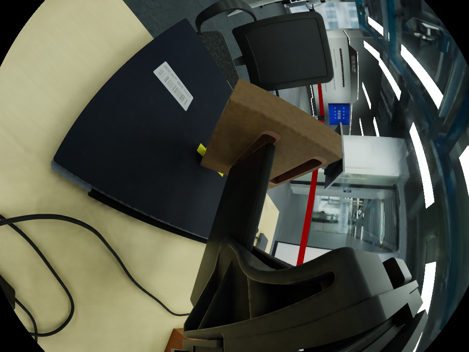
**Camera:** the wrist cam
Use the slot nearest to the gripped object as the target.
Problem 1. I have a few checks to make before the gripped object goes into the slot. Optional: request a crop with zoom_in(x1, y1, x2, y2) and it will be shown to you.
zoom_in(170, 110, 340, 280)
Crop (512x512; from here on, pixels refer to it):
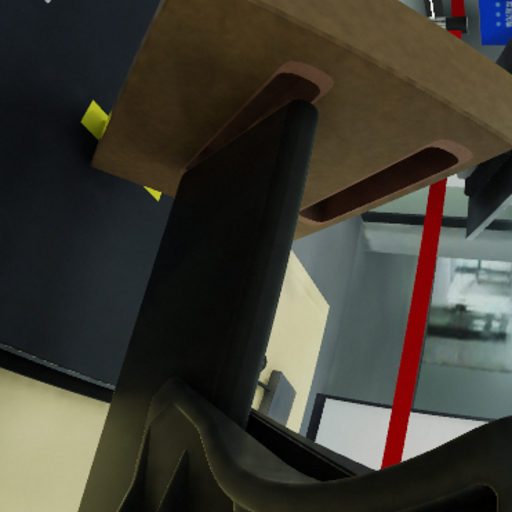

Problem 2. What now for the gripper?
Roll the gripped object 5° counterclockwise, as seen from its tail end. Shift the gripped object 3.0 mm towards the camera. Then guide it straight in.

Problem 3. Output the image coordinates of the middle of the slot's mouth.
(241, 137)

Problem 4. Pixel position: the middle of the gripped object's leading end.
(240, 143)

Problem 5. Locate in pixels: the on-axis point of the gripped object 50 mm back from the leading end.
(199, 287)

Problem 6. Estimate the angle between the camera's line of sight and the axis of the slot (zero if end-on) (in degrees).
62°

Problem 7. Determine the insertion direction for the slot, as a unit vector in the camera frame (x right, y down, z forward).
[0.26, -0.90, 0.34]

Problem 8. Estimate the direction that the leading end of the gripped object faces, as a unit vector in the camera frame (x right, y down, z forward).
[0.27, -0.90, 0.35]

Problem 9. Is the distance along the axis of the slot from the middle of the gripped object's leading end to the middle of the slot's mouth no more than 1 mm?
Yes

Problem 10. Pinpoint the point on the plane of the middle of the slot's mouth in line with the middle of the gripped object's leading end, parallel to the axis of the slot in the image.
(240, 141)

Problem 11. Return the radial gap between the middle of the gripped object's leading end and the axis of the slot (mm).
3.0 mm
